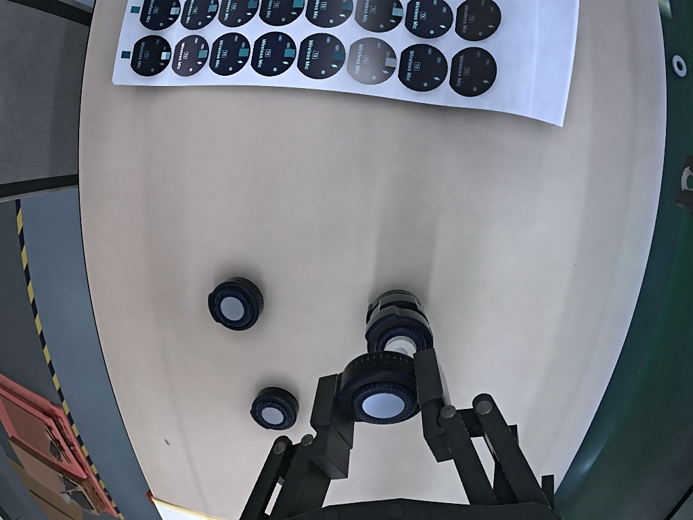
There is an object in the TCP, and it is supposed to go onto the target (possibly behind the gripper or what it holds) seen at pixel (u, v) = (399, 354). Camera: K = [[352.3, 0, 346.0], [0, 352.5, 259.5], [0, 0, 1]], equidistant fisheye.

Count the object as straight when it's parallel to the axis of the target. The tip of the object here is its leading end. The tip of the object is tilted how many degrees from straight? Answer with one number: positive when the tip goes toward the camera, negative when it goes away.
+14°

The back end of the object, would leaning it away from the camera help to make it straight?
No

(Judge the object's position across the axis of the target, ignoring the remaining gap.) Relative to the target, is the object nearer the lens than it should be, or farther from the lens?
Nearer

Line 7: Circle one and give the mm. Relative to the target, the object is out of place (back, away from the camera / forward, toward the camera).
Forward, toward the camera, 5.9 mm

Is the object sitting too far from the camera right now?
No

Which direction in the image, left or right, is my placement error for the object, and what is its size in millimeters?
Left, 7.4 mm

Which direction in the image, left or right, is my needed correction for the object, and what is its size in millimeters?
Right, 7.4 mm
